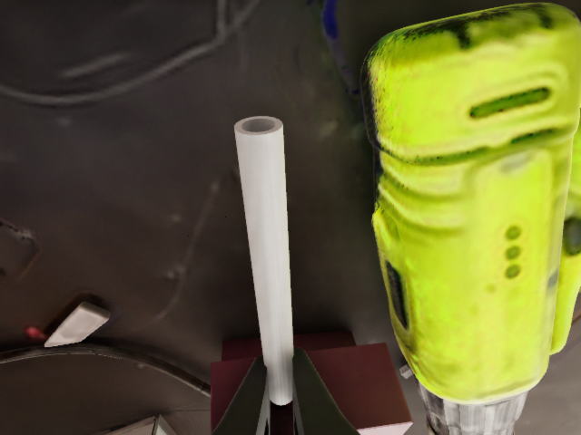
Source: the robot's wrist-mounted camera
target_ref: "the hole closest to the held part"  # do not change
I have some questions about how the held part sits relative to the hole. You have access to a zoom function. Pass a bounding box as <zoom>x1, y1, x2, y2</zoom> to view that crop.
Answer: <zoom>210, 295, 350, 435</zoom>
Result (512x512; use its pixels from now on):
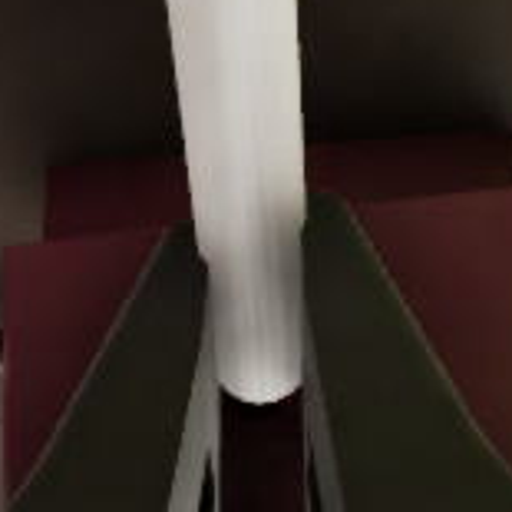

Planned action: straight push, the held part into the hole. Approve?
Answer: Not yet. Tilt the held part's rear end 6° right and 9° closer to the camera, pivoting on its leading end. Shift the held part 0.7 mm left and 1.6 mm farther from the camera. Then guide it straight in.

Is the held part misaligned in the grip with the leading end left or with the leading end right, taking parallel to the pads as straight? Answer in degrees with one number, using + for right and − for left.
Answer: +1
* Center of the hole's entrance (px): (251, 359)
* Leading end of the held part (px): (261, 353)
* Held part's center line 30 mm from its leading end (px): (240, 100)
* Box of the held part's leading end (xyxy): [211, 306, 312, 403]
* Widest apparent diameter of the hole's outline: 117 px
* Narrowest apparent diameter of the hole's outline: 111 px
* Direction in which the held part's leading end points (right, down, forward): [0.03, 0.81, 0.59]
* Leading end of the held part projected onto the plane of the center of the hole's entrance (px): (259, 382)
